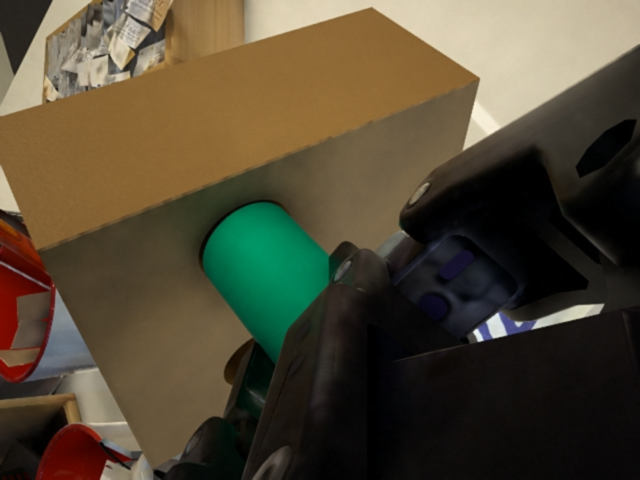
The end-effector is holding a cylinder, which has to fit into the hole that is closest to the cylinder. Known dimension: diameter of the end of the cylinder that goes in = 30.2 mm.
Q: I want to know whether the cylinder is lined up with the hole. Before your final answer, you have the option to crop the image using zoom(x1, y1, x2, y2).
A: zoom(120, 150, 300, 330)
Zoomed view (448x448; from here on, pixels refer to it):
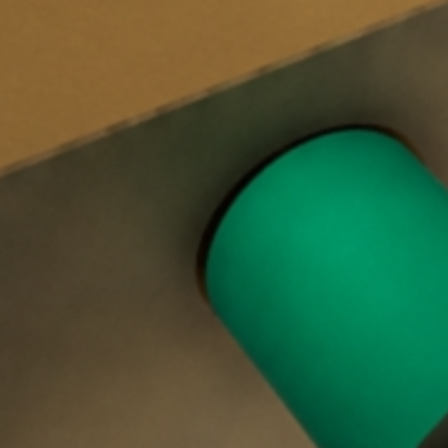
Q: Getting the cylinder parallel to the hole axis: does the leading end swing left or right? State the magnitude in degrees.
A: 4.0° right
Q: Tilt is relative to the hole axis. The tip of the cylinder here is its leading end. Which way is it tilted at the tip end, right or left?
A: left
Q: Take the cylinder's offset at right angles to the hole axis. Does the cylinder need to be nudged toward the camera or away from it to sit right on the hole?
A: Away from it
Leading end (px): (316, 236)
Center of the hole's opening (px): (316, 230)
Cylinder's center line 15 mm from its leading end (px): (384, 311)
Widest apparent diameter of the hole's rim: 263 px
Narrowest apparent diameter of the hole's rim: 164 px
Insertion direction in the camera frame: [-0.54, -0.62, 0.57]
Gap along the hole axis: 2 mm
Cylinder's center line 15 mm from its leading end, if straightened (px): (379, 319)
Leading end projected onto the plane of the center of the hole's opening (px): (306, 223)
